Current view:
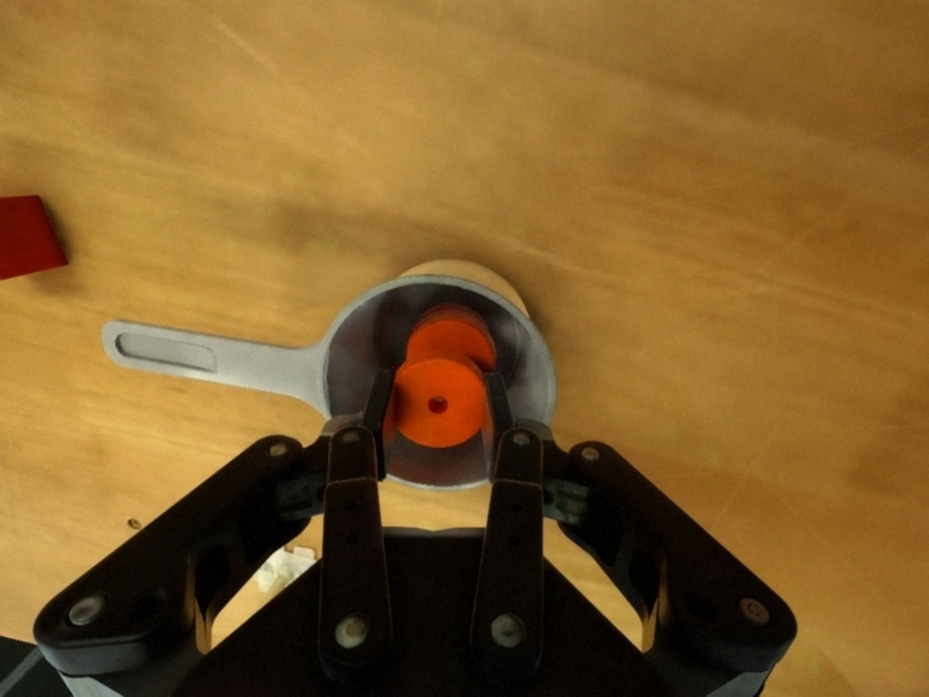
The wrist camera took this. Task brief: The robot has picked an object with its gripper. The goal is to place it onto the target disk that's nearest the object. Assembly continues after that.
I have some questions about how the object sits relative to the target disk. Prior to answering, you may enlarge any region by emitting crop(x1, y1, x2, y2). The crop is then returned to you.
crop(360, 270, 530, 440)
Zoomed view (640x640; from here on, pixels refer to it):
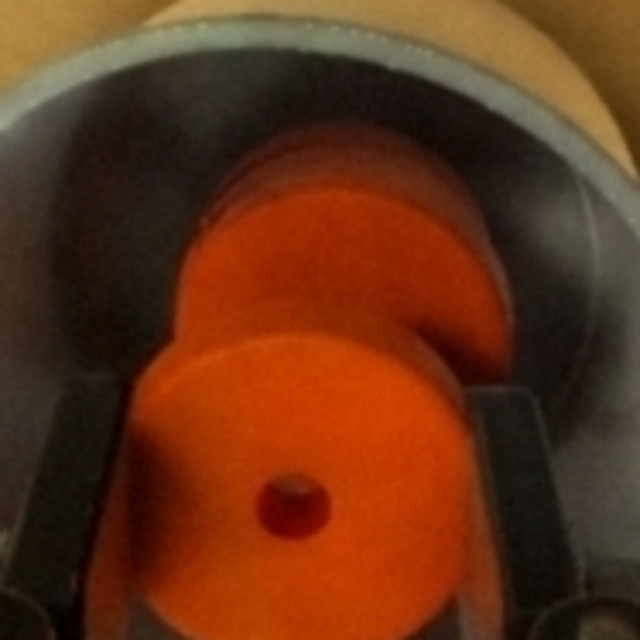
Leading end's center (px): [299, 461]
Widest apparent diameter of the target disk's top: 341 px
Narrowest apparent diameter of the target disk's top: 307 px
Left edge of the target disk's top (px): [176, 303]
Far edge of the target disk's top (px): [300, 493]
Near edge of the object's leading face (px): [344, 299]
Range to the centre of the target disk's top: 18.2 cm
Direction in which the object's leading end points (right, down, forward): [-0.03, -0.37, 0.93]
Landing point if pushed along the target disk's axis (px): [317, 397]
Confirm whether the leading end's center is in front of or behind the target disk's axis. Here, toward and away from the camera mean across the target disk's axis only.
Behind
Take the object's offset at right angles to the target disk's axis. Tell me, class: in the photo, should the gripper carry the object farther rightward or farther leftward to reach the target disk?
It should carry it farther rightward.
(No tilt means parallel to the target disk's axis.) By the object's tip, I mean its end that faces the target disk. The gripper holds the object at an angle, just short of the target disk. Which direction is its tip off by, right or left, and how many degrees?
Left, 6 degrees
